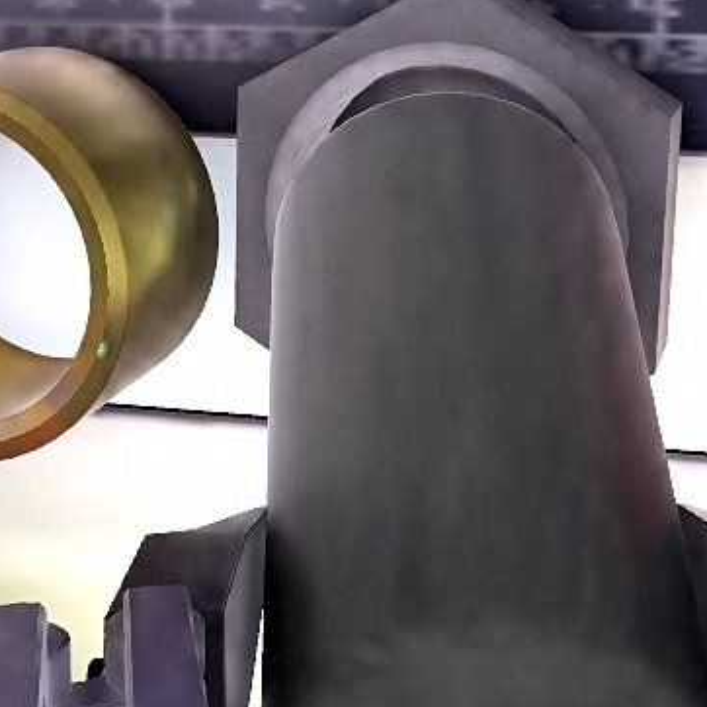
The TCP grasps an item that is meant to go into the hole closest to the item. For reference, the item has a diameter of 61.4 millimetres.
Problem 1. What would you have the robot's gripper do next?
Tilt the item's tail end 16 degrees left and 17 degrees toward the top of the picture, pivoting on its leading end. Move the item 4.0 mm left and 0.8 mm toward the bottom of the picture. Then guide it straight in.
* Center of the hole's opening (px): (441, 228)
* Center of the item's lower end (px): (444, 241)
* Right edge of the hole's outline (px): (605, 238)
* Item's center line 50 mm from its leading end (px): (459, 402)
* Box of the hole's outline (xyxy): [287, 66, 603, 386]
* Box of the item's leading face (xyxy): [275, 88, 612, 381]
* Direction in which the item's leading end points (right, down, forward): [-0.01, -0.45, 0.89]
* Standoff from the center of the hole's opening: 14.0 mm
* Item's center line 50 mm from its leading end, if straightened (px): (366, 312)
